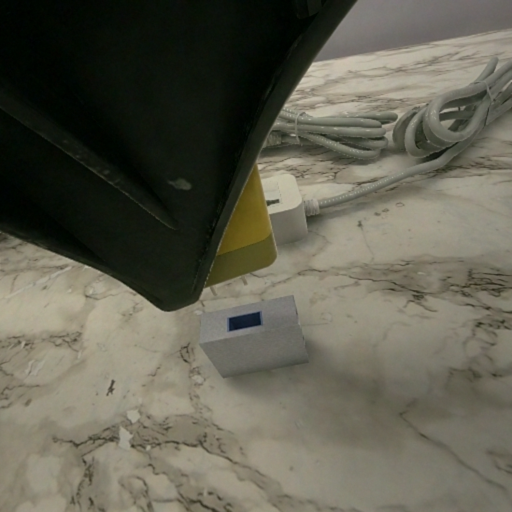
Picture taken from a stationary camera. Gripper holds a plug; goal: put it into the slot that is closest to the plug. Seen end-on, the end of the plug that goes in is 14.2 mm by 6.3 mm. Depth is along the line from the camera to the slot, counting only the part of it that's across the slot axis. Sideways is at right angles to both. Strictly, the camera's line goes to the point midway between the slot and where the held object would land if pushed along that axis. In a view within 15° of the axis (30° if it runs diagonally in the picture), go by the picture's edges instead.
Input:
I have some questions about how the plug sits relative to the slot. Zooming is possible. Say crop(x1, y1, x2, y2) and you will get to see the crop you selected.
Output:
crop(180, 250, 290, 360)
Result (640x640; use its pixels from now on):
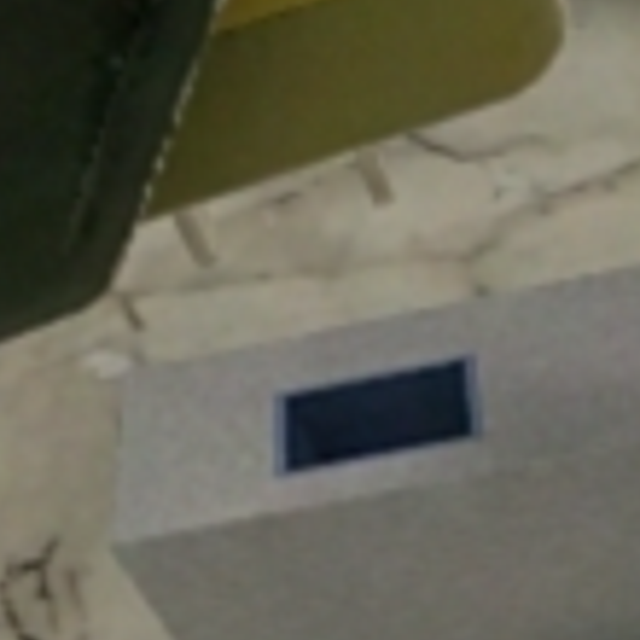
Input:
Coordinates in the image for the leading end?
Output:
(294, 217)
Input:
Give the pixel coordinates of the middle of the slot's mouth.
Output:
(375, 415)
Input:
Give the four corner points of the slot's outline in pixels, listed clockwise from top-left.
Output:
(283, 395), (464, 358), (472, 436), (284, 473)
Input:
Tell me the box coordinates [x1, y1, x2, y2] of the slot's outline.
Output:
[283, 358, 472, 473]
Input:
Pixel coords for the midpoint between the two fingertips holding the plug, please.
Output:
(153, 44)
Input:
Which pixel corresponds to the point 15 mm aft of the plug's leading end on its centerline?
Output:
(231, 71)
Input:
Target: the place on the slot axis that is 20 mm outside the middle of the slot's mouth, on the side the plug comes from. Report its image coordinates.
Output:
(304, 263)
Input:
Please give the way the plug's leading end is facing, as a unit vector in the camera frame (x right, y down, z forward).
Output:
[0.21, 0.70, 0.69]
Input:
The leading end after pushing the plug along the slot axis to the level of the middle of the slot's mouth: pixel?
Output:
(391, 428)
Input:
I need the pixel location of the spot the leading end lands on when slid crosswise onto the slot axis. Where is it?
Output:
(277, 204)
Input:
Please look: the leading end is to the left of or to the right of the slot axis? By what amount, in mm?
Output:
Right, 1 mm
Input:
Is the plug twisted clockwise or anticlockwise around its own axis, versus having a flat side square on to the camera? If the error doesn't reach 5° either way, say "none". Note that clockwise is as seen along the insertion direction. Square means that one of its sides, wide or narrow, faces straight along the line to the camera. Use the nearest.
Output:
Clockwise
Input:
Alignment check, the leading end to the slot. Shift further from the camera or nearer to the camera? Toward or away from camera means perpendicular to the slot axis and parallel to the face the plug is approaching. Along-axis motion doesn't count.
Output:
Further
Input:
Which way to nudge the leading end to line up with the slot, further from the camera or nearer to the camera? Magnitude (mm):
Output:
Further, 2 mm
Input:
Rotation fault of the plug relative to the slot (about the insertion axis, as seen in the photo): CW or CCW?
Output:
CCW
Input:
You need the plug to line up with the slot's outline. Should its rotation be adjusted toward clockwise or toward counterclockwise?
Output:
It should be adjusted toward clockwise.
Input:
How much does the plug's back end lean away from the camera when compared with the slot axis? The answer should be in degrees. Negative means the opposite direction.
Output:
-1.1
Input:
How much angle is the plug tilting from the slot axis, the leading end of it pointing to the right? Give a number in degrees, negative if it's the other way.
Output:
-1.0
